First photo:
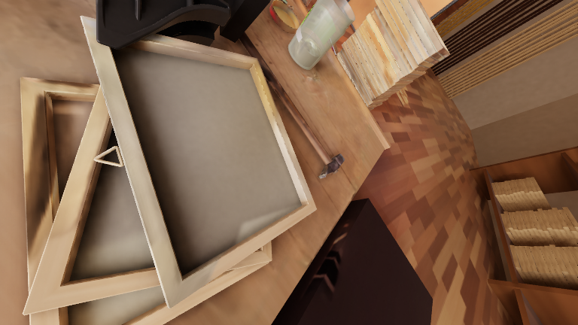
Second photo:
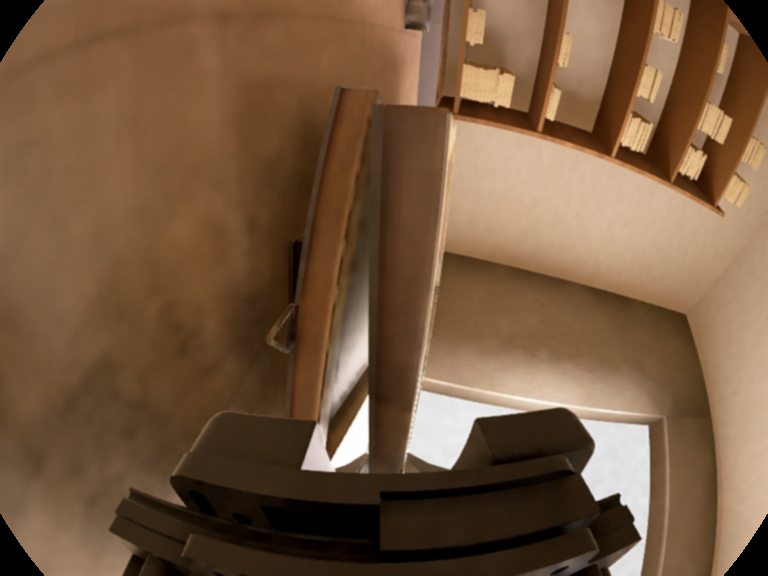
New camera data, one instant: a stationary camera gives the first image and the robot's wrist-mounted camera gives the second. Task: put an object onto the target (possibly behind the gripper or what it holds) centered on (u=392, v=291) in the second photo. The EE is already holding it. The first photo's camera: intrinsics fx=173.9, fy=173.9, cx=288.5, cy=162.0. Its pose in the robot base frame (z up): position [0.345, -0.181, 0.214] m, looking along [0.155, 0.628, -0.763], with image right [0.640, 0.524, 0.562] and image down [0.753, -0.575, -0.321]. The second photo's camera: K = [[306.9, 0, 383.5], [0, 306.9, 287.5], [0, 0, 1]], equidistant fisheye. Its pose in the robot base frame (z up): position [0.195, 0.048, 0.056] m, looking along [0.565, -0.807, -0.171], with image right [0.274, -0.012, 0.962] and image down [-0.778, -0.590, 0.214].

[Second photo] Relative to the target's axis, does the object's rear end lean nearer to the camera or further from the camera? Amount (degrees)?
0°
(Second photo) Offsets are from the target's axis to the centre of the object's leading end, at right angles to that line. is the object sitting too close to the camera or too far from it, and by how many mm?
too close to the camera, 12.8 mm
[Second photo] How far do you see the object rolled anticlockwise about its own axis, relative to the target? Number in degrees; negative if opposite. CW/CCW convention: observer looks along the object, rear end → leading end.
+21
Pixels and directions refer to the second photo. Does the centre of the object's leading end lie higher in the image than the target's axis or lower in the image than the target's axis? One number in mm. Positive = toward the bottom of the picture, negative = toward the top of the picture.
-14.9
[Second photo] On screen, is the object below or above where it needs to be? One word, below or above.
above
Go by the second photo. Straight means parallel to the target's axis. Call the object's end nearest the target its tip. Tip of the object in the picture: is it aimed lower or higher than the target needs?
lower
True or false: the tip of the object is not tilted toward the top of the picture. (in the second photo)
True
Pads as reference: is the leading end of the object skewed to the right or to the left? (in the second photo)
left
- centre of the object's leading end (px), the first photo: (218, 143)
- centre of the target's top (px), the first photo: (197, 155)
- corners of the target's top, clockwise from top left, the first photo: (115, 39), (264, 94), (272, 261), (19, 318)
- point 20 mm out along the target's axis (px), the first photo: (201, 147)
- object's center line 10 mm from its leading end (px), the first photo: (221, 139)
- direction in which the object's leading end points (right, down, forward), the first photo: [-0.62, 0.31, 0.72]
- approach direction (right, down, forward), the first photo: [-0.56, 0.32, 0.76]
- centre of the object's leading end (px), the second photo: (417, 272)
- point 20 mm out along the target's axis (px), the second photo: (422, 297)
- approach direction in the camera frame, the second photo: [-0.96, -0.21, 0.17]
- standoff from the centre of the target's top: 14.2 mm
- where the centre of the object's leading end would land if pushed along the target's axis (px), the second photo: (394, 267)
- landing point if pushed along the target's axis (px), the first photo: (215, 148)
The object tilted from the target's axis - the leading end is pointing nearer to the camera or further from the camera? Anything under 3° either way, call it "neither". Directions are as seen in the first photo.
neither
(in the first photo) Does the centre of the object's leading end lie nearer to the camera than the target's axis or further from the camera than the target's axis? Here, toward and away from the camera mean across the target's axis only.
further
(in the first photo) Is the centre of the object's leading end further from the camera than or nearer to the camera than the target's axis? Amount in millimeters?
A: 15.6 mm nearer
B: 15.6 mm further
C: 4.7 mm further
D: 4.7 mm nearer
B
